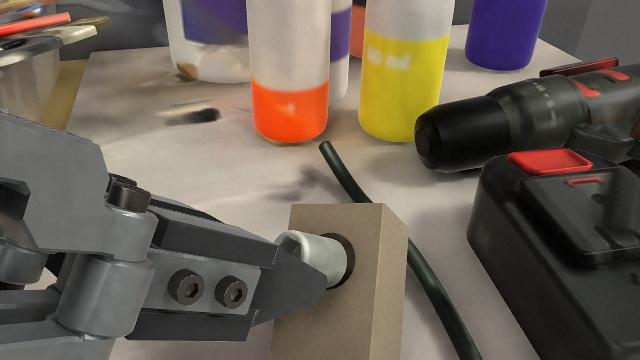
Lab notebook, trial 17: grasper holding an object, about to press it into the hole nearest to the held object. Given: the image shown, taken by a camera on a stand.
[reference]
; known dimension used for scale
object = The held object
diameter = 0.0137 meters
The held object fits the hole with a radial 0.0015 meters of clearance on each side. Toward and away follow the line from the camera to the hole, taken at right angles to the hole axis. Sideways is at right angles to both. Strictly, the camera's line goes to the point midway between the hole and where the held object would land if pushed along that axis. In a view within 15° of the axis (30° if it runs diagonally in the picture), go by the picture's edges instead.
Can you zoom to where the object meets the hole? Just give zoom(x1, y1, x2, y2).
zoom(260, 220, 400, 360)
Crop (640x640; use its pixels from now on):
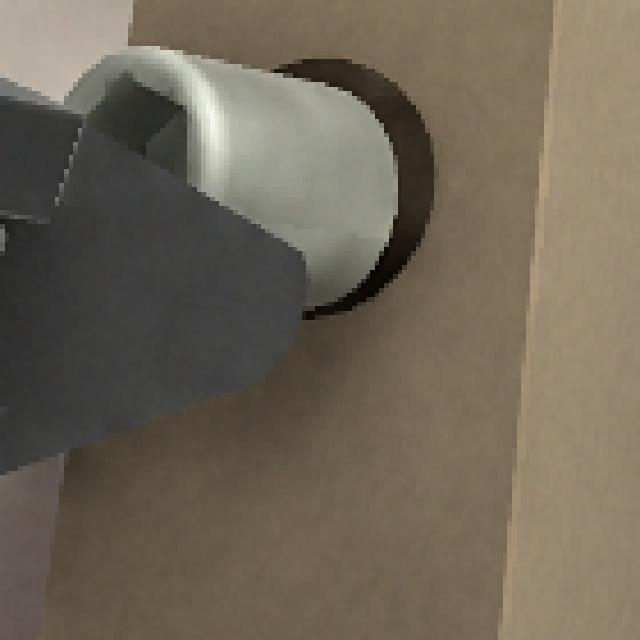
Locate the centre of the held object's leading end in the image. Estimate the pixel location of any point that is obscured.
[315, 196]
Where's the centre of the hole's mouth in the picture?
[311, 186]
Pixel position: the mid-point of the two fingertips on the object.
[217, 273]
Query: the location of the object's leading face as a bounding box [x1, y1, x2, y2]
[230, 86, 404, 309]
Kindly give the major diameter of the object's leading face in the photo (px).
224
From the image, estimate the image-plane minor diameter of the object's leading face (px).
172
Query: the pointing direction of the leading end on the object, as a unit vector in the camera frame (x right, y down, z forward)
[0.63, 0.23, 0.74]
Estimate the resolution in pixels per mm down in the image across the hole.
15.9
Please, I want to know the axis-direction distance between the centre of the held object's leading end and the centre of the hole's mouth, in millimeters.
2
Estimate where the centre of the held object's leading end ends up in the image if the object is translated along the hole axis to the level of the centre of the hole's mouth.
[329, 203]
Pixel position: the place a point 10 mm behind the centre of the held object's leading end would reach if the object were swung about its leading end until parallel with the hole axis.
[248, 161]
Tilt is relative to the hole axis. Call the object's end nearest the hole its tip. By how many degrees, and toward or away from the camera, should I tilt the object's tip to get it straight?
11 degrees, away from the camera.
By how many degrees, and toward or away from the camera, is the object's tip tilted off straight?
11 degrees, toward the camera.
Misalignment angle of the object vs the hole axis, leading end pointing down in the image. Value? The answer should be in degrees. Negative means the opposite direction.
-11
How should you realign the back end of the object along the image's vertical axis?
Tilt it up
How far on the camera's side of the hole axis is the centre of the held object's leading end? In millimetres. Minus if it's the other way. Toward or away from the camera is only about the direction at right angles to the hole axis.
+2
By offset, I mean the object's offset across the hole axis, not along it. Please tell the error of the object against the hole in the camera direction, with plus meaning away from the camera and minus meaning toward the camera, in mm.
-2 mm
